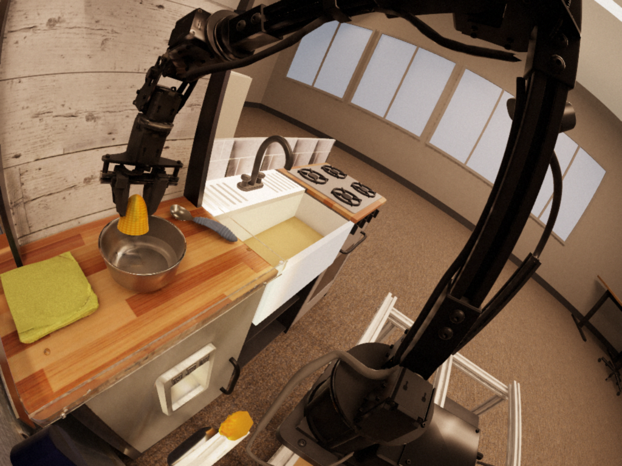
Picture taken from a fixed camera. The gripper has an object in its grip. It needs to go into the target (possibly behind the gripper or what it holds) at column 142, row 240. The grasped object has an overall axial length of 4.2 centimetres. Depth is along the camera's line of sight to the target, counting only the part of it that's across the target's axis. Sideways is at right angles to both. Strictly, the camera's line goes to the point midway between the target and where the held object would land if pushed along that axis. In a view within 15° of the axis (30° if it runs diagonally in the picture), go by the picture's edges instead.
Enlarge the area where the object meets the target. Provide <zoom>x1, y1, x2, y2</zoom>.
<zoom>40, 140, 230, 330</zoom>
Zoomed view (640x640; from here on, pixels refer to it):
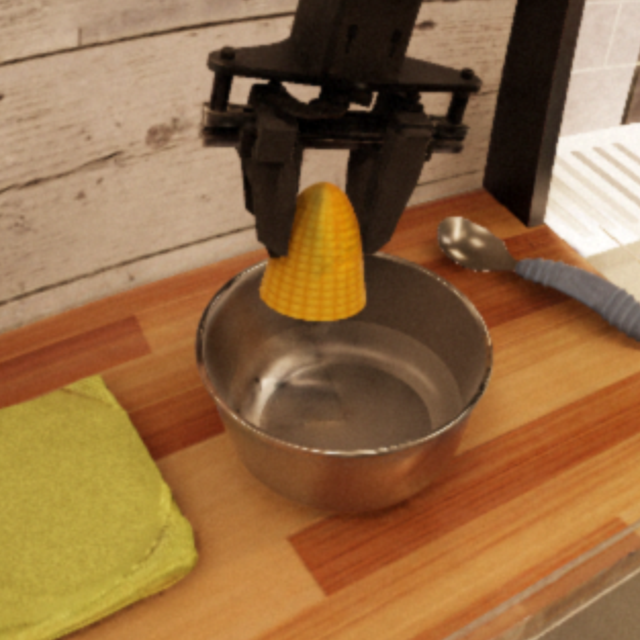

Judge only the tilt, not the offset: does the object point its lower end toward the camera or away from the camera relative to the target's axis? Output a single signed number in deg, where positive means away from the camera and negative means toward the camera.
-11

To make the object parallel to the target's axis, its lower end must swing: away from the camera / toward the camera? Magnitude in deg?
11° away

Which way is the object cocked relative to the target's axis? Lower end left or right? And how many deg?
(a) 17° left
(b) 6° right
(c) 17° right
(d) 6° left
d

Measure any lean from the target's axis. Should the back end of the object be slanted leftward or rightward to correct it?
It should be slanted leftward.

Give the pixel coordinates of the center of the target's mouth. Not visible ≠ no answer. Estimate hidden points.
[343, 336]

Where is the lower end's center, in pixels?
[312, 294]

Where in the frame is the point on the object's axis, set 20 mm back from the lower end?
[318, 242]

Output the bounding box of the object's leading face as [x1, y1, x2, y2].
[259, 269, 365, 321]

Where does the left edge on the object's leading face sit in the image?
[259, 288]

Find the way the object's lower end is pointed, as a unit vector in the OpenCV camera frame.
[-0.35, 0.89, 0.31]

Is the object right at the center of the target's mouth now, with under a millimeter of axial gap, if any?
no

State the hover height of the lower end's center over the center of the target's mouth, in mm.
18

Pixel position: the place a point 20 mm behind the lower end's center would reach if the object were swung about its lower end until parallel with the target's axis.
[312, 247]
